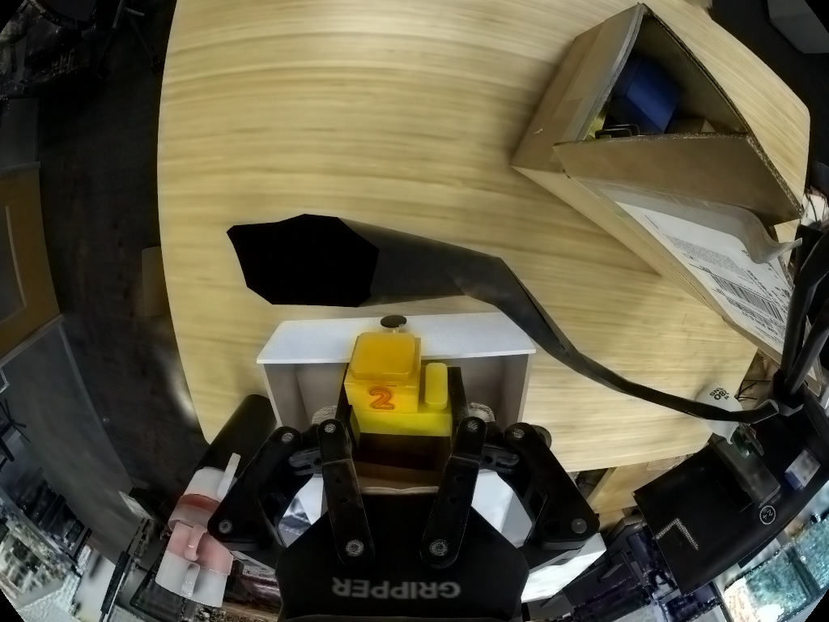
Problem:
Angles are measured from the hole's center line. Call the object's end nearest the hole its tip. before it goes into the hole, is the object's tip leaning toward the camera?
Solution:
no

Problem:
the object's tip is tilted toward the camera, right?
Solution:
no

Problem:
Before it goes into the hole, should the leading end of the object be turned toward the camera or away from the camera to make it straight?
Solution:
toward

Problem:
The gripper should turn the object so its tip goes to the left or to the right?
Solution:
So the tip goes to the left.

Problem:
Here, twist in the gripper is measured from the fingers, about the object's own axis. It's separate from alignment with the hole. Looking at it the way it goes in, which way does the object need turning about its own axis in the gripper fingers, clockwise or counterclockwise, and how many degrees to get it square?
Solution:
4° counterclockwise

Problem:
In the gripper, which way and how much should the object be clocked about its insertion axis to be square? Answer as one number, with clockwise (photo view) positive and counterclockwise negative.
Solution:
-4°

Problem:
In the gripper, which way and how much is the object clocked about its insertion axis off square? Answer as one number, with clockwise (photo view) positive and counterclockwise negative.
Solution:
4°

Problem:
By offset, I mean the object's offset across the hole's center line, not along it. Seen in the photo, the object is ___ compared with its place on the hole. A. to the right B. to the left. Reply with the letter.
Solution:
B

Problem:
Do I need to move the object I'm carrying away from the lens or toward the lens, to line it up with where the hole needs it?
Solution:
I need to move it toward the lens.

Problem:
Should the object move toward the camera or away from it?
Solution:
toward

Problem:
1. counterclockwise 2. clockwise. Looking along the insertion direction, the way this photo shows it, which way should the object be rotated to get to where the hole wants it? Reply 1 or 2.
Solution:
1
